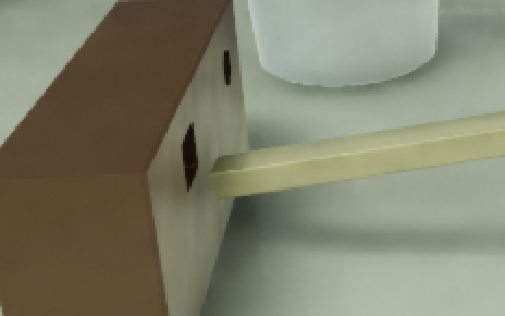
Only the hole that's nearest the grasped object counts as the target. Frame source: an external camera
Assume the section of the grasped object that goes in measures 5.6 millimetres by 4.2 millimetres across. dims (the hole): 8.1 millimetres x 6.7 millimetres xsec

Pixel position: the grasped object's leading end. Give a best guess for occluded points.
x=218, y=177
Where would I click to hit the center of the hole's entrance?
x=190, y=156
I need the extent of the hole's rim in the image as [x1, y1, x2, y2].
[181, 119, 198, 193]
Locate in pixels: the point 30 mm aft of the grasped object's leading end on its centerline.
x=431, y=144
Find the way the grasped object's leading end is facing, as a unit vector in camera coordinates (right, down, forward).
[-0.97, 0.16, 0.20]
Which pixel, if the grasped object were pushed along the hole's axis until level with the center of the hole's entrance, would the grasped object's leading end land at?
x=205, y=178
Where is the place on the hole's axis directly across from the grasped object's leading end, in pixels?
x=203, y=155
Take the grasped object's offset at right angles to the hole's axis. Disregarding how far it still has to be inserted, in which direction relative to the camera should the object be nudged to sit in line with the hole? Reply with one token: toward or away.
toward
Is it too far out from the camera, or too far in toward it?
Too far out from the camera, 9.4 mm.
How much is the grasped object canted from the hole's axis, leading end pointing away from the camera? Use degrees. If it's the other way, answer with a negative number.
10
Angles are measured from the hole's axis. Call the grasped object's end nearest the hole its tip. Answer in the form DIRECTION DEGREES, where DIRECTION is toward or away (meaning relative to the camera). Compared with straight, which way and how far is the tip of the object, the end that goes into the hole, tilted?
away 10
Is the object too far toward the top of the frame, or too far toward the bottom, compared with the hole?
Too far toward the bottom
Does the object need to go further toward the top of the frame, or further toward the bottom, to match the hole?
Further toward the top
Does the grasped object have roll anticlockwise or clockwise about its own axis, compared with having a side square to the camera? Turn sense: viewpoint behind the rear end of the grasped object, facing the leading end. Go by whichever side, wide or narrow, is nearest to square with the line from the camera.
anticlockwise
